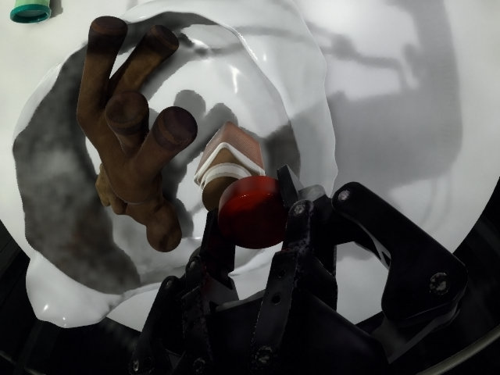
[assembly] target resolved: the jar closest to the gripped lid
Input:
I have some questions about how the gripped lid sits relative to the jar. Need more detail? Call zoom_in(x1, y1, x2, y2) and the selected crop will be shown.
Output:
zoom_in(150, 90, 360, 300)
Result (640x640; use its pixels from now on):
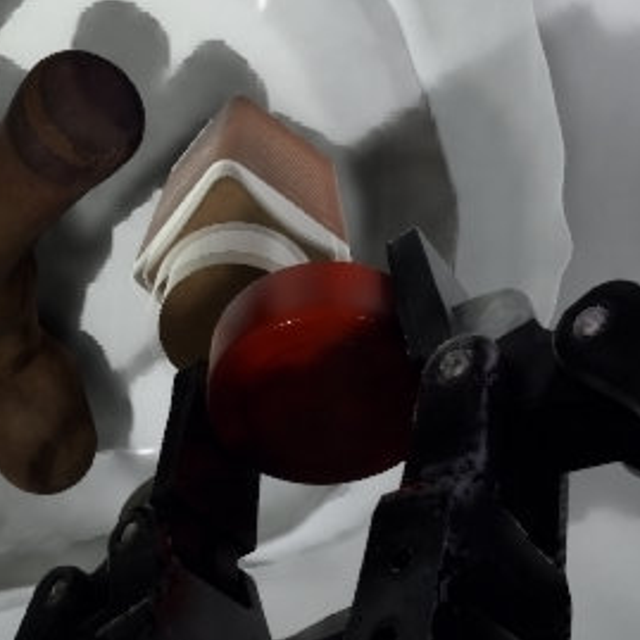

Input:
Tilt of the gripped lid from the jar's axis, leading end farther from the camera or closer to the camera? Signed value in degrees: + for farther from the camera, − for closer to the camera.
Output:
-6

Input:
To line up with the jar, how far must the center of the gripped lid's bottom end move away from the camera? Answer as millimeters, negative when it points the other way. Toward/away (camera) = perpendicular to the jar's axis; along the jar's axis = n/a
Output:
4

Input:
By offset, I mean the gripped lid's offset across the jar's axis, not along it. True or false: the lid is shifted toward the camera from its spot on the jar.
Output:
True
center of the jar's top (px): (232, 331)
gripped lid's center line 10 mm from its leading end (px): (326, 390)
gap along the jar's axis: 14 mm
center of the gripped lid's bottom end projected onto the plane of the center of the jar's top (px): (321, 318)
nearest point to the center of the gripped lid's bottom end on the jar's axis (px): (228, 370)
